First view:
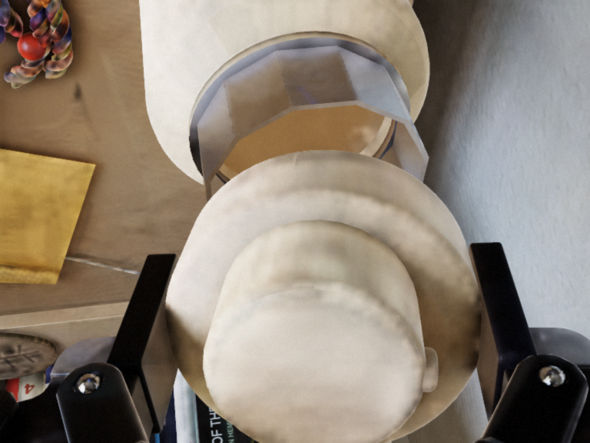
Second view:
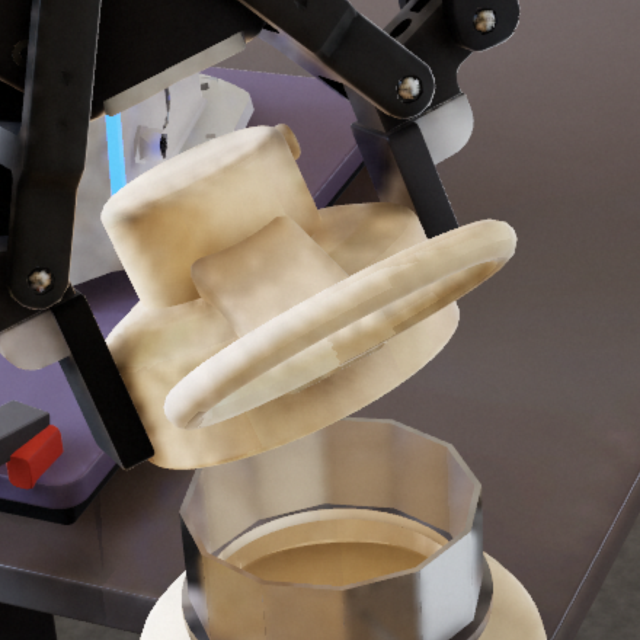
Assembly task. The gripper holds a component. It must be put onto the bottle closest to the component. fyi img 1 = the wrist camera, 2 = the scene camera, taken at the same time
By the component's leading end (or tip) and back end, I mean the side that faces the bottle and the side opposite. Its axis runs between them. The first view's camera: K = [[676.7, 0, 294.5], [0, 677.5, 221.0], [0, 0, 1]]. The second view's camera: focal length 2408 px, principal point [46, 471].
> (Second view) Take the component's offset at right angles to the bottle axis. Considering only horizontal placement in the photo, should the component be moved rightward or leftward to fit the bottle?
It should be moved rightward.
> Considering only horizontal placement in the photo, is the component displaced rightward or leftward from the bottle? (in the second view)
It's displaced leftward.
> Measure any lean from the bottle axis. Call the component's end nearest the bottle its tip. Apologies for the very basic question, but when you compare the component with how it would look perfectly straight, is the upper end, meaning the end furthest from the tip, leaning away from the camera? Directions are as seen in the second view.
Yes
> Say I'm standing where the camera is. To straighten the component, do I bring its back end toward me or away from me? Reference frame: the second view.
Toward
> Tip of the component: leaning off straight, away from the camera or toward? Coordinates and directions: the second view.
Toward
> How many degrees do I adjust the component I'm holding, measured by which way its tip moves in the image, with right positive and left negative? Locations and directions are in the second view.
-20°
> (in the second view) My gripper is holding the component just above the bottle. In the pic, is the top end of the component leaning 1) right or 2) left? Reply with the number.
2
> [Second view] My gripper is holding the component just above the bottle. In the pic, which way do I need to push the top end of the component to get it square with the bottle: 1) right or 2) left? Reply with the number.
1
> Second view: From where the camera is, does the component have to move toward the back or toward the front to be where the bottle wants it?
back
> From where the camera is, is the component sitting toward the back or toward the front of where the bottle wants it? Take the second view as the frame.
front
